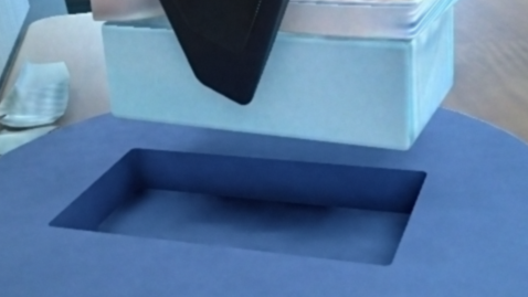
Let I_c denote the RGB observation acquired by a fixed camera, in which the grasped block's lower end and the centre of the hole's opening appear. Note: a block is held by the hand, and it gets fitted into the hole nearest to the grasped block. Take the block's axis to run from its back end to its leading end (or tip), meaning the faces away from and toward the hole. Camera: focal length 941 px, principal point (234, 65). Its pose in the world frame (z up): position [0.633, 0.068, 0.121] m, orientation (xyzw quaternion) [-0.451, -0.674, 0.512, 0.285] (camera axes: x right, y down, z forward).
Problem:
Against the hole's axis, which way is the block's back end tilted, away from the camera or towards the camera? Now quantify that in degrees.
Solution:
0°

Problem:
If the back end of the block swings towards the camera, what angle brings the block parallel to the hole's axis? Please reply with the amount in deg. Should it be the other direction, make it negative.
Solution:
0

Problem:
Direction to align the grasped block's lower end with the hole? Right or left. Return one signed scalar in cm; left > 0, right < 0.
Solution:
1.03

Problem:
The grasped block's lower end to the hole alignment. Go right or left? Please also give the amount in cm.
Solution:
Left, 1.03 cm

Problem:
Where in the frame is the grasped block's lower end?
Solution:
(283, 103)

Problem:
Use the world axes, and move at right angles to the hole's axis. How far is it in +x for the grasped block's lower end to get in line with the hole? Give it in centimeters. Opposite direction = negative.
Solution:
1.96

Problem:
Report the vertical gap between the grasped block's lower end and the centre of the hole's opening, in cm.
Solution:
1.41 cm

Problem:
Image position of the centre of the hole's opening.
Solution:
(241, 198)

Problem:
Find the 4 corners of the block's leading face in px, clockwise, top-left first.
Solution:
(109, 118), (187, 65), (454, 88), (410, 153)

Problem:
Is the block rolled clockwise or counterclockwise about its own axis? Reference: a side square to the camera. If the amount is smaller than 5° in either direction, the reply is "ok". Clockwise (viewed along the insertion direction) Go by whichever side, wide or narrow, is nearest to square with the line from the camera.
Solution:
Clockwise

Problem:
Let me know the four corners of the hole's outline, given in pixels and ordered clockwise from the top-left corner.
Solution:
(45, 225), (132, 147), (428, 171), (390, 266)

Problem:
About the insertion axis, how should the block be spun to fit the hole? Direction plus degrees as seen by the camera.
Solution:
CCW 5°

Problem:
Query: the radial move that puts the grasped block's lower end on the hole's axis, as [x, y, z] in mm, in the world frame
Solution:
[19.6, -2.0, 0.0]

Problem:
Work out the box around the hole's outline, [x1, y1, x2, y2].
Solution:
[45, 147, 428, 266]

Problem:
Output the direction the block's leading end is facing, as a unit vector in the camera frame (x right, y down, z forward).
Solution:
[0.07, 0.95, 0.32]

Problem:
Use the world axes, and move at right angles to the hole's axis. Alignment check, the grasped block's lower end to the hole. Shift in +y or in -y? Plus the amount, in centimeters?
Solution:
-y, 0.20 cm

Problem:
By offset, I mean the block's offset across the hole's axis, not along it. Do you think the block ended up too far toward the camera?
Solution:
No

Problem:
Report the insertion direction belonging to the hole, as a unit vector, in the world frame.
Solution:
[0.00, 0.00, -1.00]

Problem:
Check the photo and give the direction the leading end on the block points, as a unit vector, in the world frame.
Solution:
[0.00, -0.01, -1.00]

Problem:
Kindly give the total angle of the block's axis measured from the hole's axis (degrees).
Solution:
0°

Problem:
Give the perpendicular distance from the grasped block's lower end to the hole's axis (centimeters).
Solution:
1.97 cm
